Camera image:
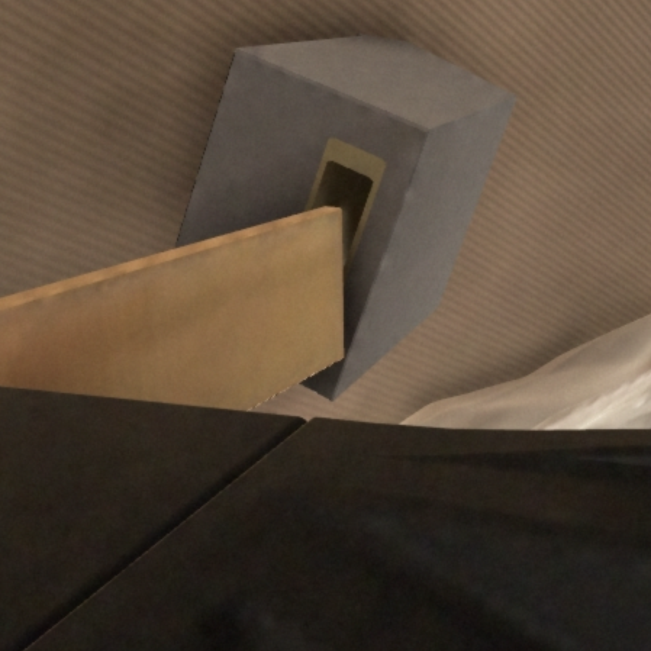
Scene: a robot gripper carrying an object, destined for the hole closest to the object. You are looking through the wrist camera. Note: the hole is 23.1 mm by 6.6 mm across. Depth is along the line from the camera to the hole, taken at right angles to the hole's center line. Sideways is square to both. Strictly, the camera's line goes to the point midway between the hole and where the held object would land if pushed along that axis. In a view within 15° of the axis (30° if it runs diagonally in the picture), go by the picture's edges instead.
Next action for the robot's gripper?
Swing the object's back end 5° toward the bottom of the picture and 4° toward the viewer, pivoting on its leading end. Twist it 21° clockwise, as seen from its back end. Move the object 4.1 mm toward the top of the picture. Then slide it straight in.
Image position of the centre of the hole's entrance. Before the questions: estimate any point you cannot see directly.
(323, 251)
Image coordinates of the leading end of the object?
(334, 282)
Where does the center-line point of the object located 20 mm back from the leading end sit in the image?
(245, 319)
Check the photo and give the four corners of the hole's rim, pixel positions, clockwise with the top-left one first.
(328, 159), (374, 179), (317, 341), (274, 318)
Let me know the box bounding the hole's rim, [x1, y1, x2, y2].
[274, 159, 374, 341]
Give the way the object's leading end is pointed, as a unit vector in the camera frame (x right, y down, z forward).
[0.53, -0.04, 0.84]
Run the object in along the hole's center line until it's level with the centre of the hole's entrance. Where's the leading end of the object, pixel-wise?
(344, 275)
